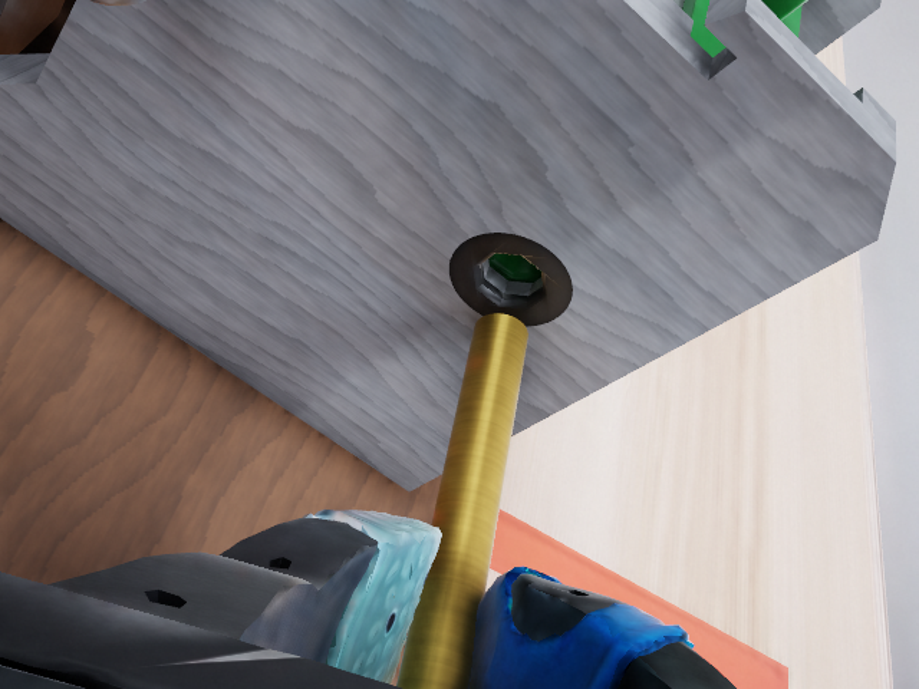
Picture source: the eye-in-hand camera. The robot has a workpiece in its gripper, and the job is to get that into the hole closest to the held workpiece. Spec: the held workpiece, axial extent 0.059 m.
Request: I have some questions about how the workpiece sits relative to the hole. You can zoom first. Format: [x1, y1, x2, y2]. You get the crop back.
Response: [310, 210, 610, 510]
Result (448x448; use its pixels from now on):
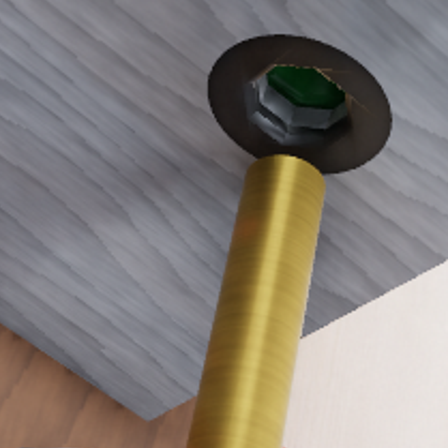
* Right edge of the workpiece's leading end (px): (324, 189)
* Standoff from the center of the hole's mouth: 2.2 mm
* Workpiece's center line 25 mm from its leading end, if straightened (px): (209, 380)
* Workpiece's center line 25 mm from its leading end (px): (245, 390)
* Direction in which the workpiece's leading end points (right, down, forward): [0.17, -0.74, 0.65]
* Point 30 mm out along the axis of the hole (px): (203, 352)
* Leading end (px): (285, 179)
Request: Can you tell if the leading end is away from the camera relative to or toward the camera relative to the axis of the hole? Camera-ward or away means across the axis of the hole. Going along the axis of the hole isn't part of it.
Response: Away
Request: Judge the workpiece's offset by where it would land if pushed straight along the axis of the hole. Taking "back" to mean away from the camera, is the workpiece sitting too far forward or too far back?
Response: too far back
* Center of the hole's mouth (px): (299, 106)
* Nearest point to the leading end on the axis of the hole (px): (293, 122)
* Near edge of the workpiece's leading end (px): (295, 152)
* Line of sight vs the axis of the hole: 46 degrees
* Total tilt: 7 degrees
